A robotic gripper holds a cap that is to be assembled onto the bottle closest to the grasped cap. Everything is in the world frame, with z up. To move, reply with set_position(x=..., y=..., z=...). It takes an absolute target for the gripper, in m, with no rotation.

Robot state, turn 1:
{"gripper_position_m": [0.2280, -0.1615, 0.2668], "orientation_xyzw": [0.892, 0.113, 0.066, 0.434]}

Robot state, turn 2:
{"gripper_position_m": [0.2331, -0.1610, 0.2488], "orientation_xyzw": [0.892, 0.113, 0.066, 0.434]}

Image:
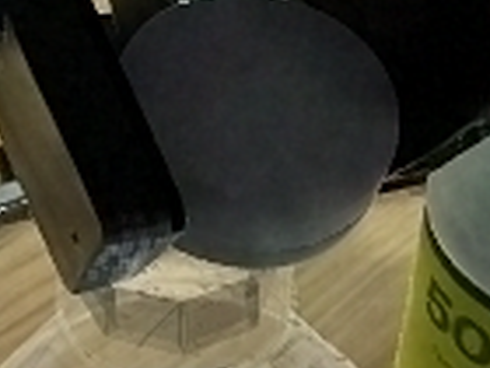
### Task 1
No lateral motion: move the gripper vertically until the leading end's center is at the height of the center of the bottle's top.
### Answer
set_position(x=0.2331, y=-0.1610, z=0.2396)

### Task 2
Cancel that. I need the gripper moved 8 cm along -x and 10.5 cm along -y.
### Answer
set_position(x=0.1531, y=-0.2660, z=0.2488)

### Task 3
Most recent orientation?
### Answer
[0.892, 0.113, 0.066, 0.434]

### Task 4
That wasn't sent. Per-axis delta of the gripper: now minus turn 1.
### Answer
[0.0051, 0.0005, -0.0180]

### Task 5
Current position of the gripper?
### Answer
[0.2331, -0.1610, 0.2488]
